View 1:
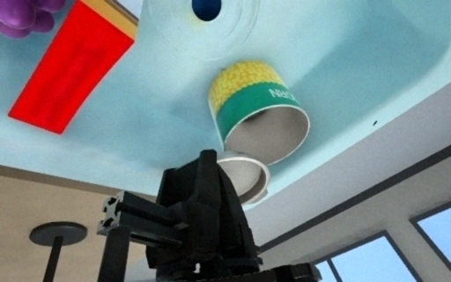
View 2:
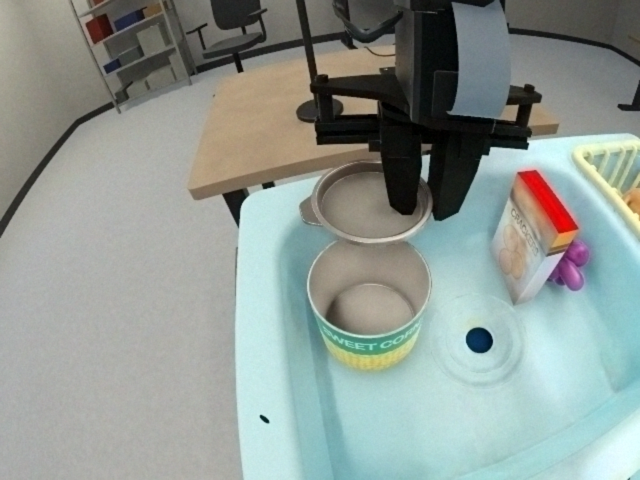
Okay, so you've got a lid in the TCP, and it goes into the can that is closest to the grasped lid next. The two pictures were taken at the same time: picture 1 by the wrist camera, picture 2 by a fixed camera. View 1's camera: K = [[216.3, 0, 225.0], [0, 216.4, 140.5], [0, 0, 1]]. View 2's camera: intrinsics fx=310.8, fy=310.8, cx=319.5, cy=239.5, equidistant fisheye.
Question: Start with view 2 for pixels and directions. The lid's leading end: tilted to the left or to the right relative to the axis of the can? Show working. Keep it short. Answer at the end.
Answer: Leading end at (372, 206)
10 mm back along its center line: (372, 192)
If it were straight, that would be at (371, 192)
The difference has a component of 0.9 px to the right
At about 1.98 px/mm, that's 0.9 / 1.98 = 0.5 mm
Its tail end leans asin(0.5 / 10) = 3° that way, so its leading end points to the left
So: left
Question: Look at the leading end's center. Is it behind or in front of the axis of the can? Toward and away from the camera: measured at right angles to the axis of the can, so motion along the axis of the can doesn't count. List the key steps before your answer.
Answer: View 2: leading end at (372, 206), can at (369, 278)
View 1: leading end at (221, 178), can at (267, 141)
Let g be the gap along the axis, d the offset away from view 2's camera, and s the offset to the right in view 2
s ≈ 2.7 mm
In view 2 it looks 37.4 mm out along the axis: 0.54 g + 0.84 d - 0.01 s = 37.4
In view 1 it looks 9.4 mm out along the axis: 0.8 g + 0.07 d - 0.59 s = 9.4
Solving: g = 10.4 mm, d = 37.9 mm
So: behind
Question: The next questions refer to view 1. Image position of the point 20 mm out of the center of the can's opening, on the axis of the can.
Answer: (279, 165)
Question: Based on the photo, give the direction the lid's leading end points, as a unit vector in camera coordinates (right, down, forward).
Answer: [-0.22, -0.69, 0.69]
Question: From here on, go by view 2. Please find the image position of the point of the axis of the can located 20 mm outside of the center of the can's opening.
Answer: (368, 253)
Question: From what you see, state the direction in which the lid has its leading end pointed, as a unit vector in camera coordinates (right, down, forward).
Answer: [0.10, 0.62, 0.77]
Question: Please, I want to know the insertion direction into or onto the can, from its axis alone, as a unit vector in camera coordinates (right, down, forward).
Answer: [0.15, 0.64, 0.76]
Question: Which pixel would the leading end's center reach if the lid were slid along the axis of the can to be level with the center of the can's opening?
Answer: (372, 220)
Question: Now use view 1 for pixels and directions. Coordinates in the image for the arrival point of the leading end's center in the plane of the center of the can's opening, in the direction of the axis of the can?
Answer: (218, 166)
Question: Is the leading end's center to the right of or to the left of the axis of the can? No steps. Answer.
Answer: left
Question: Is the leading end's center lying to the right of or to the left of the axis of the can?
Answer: left
